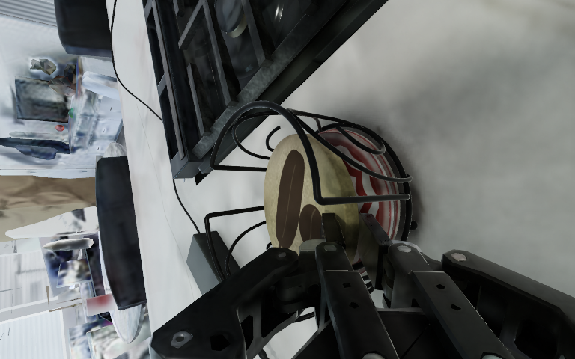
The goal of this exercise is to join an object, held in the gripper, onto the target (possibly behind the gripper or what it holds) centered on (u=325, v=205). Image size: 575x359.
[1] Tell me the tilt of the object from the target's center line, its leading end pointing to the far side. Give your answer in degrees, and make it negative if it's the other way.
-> -11
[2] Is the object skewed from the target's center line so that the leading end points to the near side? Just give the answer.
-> Yes
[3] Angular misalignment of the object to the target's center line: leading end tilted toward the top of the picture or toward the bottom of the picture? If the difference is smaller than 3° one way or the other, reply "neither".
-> neither
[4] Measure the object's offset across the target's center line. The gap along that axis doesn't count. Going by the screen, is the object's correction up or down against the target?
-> The correction is up on the screen.
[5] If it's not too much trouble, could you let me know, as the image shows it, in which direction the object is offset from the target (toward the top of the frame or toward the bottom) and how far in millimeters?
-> Toward the bottom of the frame, 1 mm
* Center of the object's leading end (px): [308, 209]
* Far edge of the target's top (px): [280, 211]
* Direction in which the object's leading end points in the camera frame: [0.87, -0.07, 0.48]
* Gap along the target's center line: 17 mm
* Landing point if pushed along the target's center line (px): [325, 207]
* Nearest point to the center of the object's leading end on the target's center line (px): [307, 207]
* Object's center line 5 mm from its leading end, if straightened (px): [302, 210]
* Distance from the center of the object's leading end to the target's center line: 1 mm
